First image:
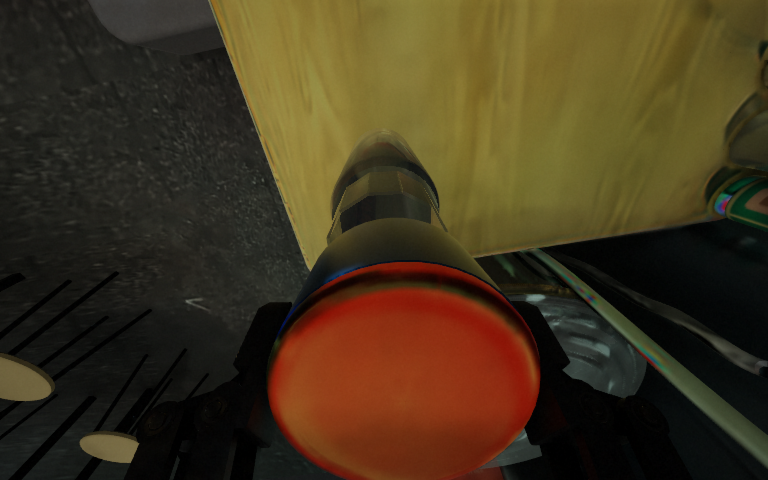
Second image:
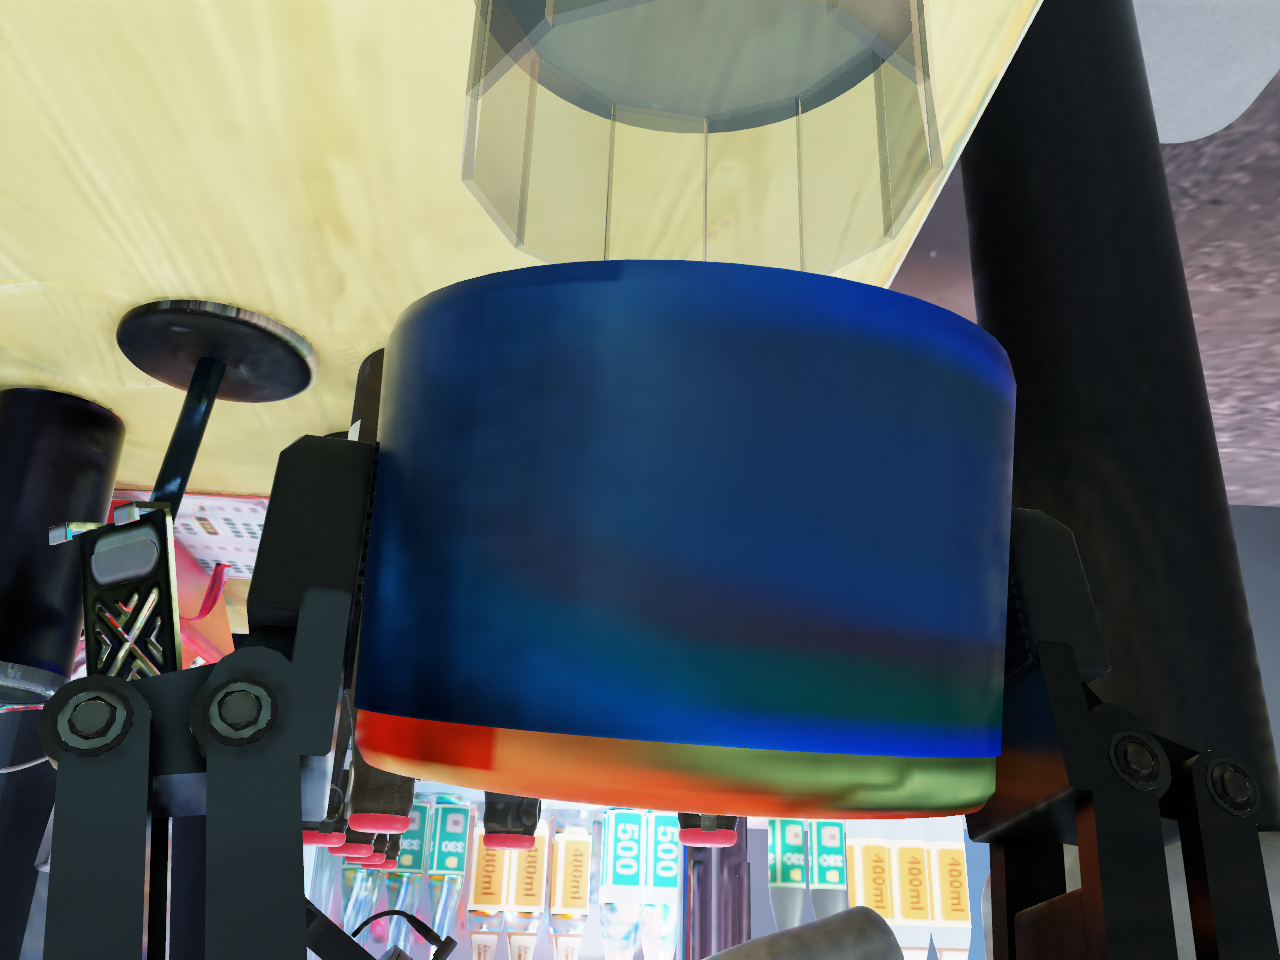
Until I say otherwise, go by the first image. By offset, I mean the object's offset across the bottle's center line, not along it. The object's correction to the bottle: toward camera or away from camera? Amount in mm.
Toward camera, 4.5 mm.

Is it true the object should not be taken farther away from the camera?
Yes

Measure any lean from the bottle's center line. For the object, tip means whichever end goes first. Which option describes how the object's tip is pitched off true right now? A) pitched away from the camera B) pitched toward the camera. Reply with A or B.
A

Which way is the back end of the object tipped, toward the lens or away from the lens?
Toward the lens

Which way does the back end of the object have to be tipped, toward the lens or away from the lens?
Away from the lens

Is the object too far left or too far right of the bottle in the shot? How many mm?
Right, 0.9 mm
